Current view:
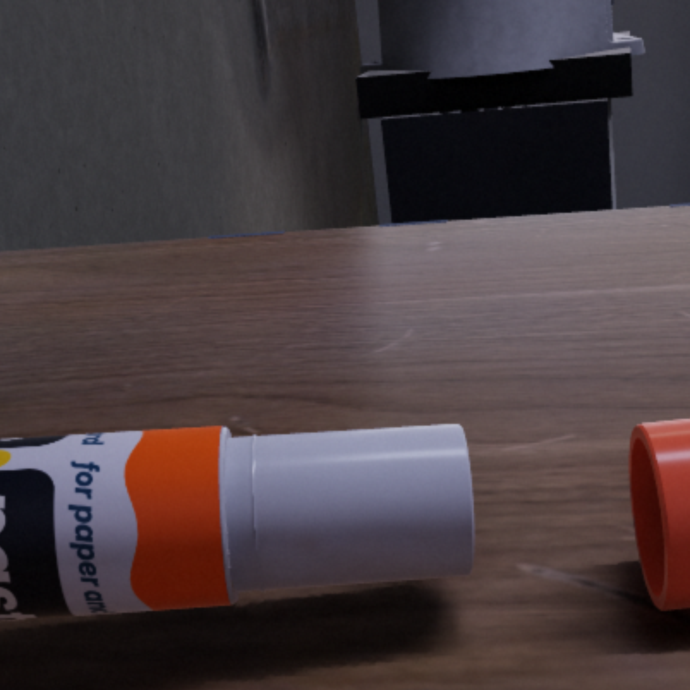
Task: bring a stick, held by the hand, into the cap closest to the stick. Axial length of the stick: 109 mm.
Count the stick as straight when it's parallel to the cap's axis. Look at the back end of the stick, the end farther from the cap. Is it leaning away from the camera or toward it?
Toward it
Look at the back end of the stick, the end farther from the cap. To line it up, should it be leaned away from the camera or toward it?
Away
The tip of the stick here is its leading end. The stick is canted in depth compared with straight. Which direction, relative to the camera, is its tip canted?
Away from the camera
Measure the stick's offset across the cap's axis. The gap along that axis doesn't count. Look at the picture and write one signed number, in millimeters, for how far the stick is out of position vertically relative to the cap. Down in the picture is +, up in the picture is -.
-5 mm
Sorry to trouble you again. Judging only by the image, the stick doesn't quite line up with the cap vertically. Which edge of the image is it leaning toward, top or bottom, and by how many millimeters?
Top, 5 mm
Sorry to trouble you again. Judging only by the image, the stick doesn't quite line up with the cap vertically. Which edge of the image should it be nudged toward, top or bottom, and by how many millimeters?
Bottom, 5 mm
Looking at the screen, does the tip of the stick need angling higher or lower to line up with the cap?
Higher
